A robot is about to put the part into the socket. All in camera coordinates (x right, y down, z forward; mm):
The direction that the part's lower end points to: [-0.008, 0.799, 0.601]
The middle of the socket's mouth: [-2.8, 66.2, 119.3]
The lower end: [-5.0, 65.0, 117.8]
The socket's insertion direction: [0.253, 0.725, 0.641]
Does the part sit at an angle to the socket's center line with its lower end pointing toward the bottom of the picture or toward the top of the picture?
Down
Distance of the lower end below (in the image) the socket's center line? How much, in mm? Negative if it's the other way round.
0.3
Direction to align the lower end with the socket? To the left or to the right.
Right
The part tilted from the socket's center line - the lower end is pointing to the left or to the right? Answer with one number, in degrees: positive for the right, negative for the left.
-15
